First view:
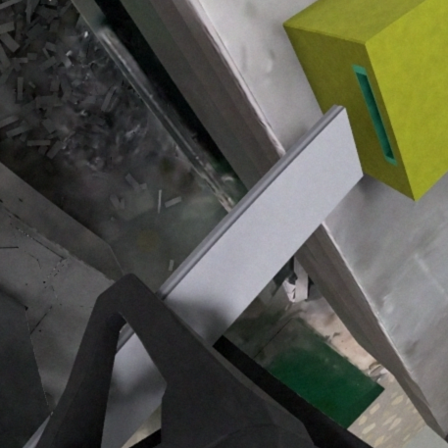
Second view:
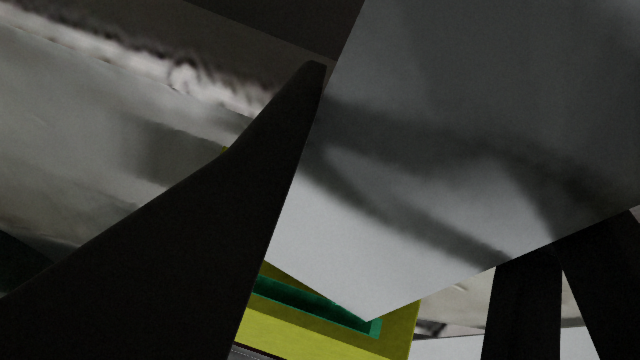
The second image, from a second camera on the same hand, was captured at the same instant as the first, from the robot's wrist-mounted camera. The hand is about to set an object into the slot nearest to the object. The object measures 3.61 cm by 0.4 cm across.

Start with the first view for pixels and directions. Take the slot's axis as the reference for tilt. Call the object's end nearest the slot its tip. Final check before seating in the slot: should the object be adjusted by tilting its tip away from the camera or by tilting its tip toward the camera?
It should be adjusted by tilting its tip 3° toward the camera.

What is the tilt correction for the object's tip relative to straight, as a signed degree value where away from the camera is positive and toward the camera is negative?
-3°

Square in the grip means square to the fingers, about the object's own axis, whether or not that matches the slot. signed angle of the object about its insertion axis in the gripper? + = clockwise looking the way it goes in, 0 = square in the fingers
+14°

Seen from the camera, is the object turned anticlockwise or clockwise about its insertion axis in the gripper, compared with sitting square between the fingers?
Clockwise

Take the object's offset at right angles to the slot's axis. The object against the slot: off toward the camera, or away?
away

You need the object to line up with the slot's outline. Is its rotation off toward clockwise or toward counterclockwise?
It's off toward clockwise.

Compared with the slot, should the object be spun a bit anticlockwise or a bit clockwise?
anticlockwise

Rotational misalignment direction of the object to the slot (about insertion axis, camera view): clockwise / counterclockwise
clockwise

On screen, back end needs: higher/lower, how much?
Higher, 6°
